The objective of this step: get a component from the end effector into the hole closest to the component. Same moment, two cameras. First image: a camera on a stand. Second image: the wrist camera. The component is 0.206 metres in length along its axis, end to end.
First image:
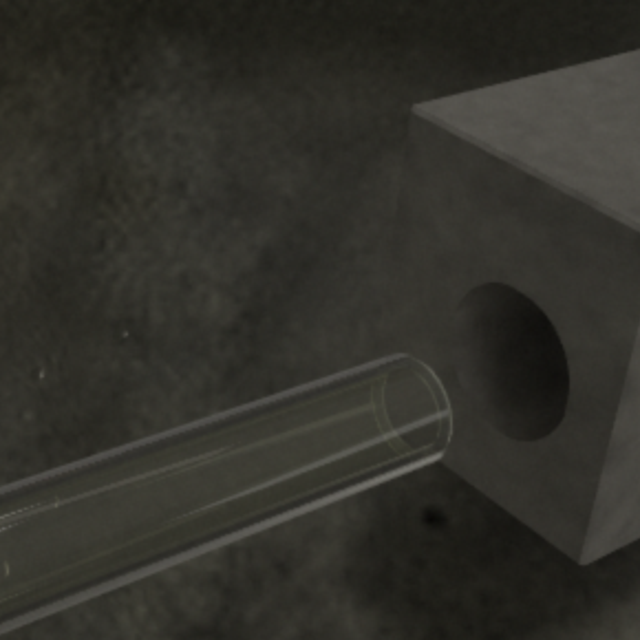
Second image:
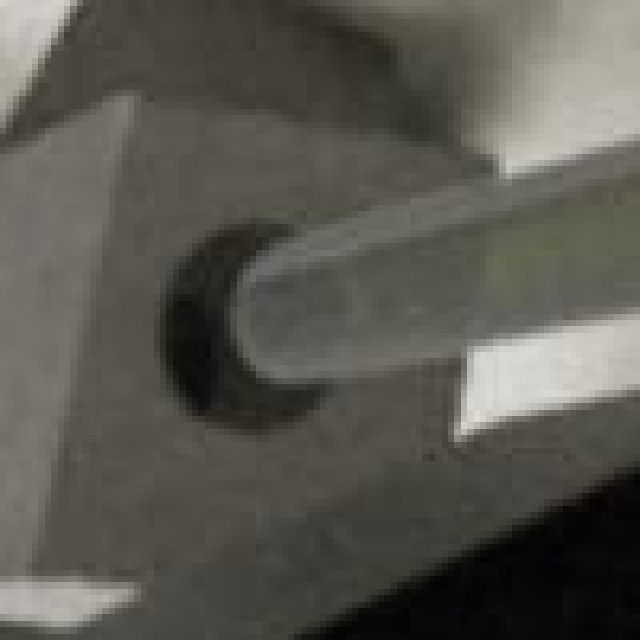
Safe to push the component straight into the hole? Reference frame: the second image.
Yes. It's lined up and straight, so push it straight in.
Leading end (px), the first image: (414,407)
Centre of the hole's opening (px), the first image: (508,362)
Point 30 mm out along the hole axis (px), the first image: (260,458)
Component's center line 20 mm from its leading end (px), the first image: (237,472)
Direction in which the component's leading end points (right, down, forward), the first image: [0.80, -0.26, 0.54]
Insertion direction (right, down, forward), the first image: [0.80, -0.28, 0.53]
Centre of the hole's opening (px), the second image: (256,326)
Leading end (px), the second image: (296,311)
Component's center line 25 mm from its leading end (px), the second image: (421,280)
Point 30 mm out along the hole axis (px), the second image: (399,282)
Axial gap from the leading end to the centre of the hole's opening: 13.7 mm
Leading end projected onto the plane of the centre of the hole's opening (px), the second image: (234,331)
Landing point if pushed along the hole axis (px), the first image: (521,365)

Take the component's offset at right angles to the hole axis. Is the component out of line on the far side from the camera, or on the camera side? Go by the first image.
On the camera side, 1.6 mm.

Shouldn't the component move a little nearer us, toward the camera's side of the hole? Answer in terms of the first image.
No
